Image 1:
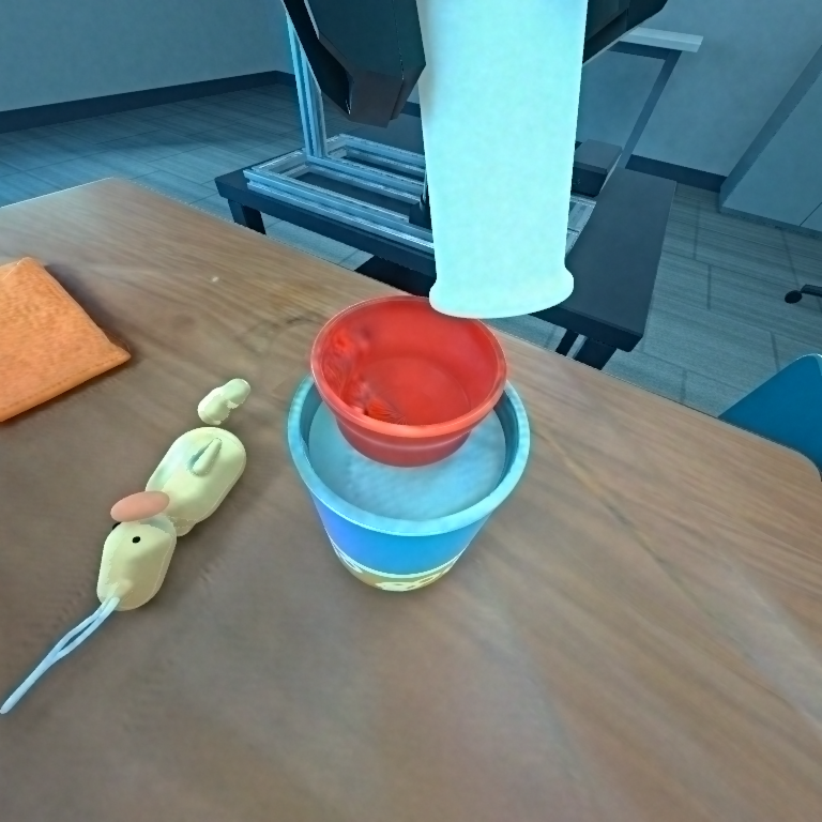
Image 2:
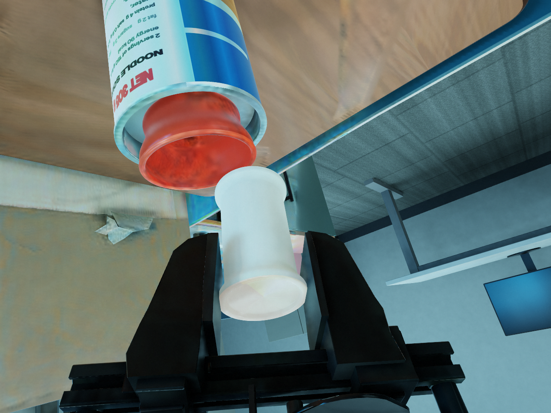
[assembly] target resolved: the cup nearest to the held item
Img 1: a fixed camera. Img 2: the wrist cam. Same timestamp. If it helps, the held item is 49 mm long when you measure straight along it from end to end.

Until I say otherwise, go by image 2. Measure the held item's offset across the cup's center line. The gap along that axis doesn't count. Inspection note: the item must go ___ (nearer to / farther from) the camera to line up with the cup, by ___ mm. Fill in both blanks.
Nearer to, 3 mm
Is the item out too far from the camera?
Yes
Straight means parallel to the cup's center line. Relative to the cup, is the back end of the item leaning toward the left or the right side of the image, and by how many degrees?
Toward the left side, 6 degrees
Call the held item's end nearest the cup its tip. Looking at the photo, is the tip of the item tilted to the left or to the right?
To the right.
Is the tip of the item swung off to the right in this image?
Yes.
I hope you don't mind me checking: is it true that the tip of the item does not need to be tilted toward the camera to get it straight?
No
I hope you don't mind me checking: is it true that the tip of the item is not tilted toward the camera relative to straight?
Yes
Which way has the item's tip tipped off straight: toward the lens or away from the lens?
Away from the lens, by 22°.
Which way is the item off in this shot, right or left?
It's off to the right.
